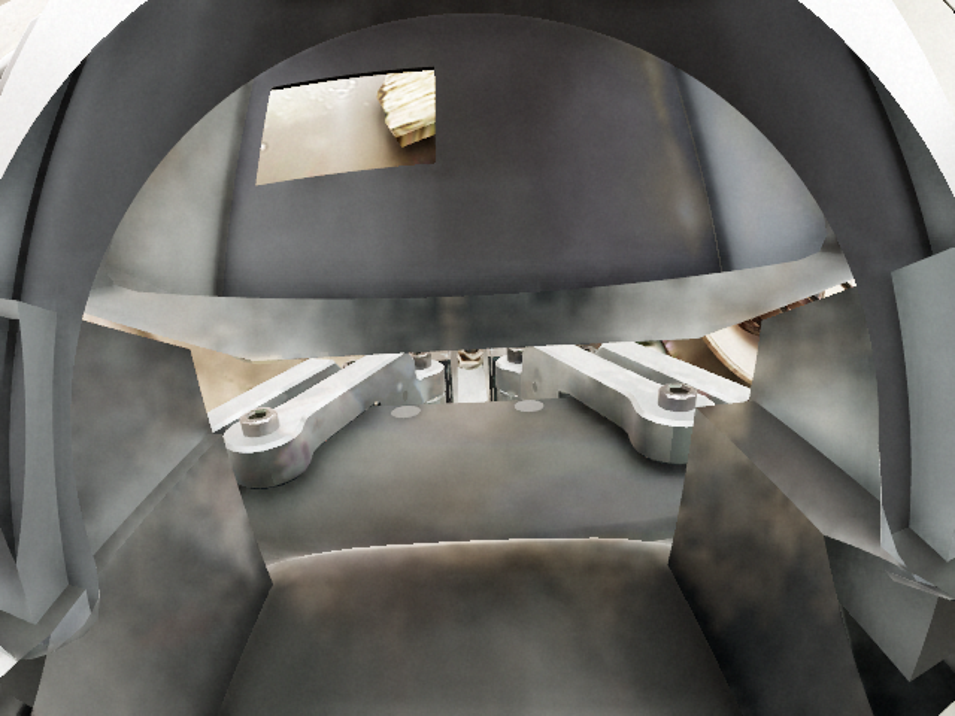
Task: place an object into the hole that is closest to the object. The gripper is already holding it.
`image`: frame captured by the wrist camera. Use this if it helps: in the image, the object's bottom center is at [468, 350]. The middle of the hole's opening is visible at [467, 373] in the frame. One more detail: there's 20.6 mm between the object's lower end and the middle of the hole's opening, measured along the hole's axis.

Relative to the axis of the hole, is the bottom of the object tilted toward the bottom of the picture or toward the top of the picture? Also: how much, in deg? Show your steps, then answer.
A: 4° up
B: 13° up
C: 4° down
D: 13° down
Bottom at [468, 350]
10 mm back along its center line: [470, 346]
If it were straight, that would be at [475, 339]
The difference has a component of 6.2 px toward the bottom of the picture
At about 2.69 px/mm, that's 6.2 / 2.69 = 2.3 mm
Its top leans asin(2.3 / 10) = 13° that way, so its bottom points toward the top of the picture
Answer: B
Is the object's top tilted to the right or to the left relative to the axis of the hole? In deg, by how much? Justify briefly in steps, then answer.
Bottom at [468, 350]
10 mm back along its center line: [470, 346]
If it were straight, that would be at [475, 339]
The difference has a component of 4.6 px to the left
At about 2.85 px/mm, that's 4.6 / 2.85 = 1.6 mm
Its top leans asin(1.6 / 10) = 9° that way, so its bottom points to the right
Answer: left, 9°
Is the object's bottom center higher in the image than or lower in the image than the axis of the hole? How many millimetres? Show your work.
Bottom at [468, 350], hole at [467, 373]
Gap along the axis ≈ 20.6 mm
Pushed straight in, it lands at [456, 368]
Its miss has a component of 3.7 px toward the top of the picture
Scale that way ≈ 2.34 px/mm
Offset = 3.7 / 2.34 = 1.6 mm
Answer: higher, 1.6 mm
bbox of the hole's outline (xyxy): [444, 351, 489, 395]
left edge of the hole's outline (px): [444, 371]
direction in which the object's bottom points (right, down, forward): [-0.09, 0.13, 0.99]
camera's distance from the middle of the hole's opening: 19.1 cm
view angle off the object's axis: 9°
